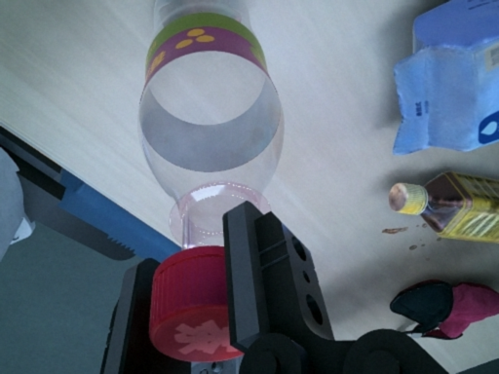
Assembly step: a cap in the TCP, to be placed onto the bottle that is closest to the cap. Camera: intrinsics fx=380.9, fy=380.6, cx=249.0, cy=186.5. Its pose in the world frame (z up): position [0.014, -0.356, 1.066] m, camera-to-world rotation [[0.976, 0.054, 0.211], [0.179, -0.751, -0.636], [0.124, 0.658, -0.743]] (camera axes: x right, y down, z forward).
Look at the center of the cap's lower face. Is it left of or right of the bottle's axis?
Left
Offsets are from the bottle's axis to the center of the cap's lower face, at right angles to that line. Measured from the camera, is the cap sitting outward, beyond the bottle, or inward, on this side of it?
Inward
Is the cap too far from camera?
No
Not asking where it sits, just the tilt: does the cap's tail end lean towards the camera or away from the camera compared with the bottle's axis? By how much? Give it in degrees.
0.5° away
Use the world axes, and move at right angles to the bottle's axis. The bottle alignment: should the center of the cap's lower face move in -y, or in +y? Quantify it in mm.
2 mm -y
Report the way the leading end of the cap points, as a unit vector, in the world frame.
[0.02, 0.01, -1.00]
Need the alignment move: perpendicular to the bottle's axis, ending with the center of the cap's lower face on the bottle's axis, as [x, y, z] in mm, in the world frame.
[5.3, -2.0, 0.0]
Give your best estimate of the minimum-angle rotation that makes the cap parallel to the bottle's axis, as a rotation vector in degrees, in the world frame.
[-1, 1, 0]
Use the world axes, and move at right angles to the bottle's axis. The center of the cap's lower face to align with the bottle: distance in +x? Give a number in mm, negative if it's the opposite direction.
+5
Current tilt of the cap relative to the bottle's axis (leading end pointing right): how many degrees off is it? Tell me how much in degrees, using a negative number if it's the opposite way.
+1.5
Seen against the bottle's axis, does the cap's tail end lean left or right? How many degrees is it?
1.5° left
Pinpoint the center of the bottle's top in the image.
(225, 260)
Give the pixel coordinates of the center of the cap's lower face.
(209, 280)
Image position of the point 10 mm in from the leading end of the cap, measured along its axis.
(209, 313)
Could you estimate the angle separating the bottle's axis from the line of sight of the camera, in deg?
52.3
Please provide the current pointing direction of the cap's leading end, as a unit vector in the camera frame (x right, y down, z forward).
[-0.10, -0.67, 0.74]
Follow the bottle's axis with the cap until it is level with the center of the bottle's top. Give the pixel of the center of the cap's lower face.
(207, 255)
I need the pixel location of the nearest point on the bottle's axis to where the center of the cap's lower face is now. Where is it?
(227, 284)
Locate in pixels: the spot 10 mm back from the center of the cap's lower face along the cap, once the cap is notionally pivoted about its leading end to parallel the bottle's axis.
(210, 313)
